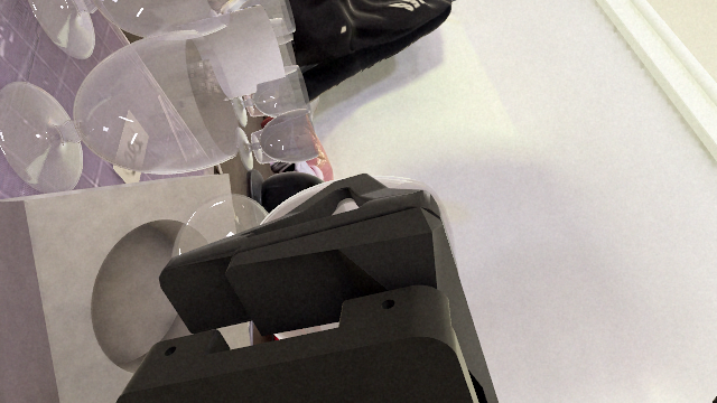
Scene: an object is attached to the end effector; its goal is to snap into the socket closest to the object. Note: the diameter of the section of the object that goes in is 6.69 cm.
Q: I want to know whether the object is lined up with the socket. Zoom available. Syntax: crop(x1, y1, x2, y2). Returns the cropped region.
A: crop(0, 43, 360, 403)
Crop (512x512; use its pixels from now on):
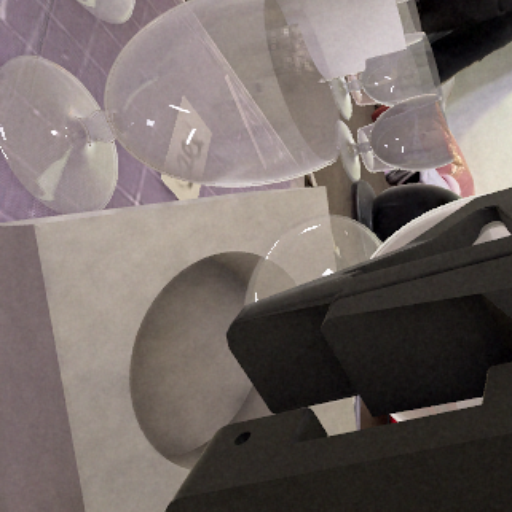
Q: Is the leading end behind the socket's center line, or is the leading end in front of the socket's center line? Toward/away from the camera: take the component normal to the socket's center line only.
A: behind
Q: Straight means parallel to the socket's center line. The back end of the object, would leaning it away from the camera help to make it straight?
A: Yes
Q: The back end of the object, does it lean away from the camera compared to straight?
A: No
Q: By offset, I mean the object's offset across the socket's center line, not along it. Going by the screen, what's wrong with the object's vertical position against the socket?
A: It's high
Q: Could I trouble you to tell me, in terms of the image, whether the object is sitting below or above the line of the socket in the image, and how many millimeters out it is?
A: Above, 18.5 mm
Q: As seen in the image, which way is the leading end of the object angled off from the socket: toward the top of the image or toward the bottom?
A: top
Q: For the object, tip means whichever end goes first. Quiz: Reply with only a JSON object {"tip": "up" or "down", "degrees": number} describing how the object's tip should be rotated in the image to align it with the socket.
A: {"tip": "down", "degrees": 2}
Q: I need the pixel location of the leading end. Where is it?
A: (328, 308)
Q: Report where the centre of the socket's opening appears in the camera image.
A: (234, 358)
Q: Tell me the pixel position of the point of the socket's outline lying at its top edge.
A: (249, 252)
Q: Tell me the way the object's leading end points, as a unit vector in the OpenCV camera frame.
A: [-0.80, 0.01, 0.60]
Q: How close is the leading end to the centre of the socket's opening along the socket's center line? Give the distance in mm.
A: 8.5 mm
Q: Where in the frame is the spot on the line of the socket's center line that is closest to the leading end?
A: (253, 360)
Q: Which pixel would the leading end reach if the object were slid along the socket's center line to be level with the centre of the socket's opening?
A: (311, 308)
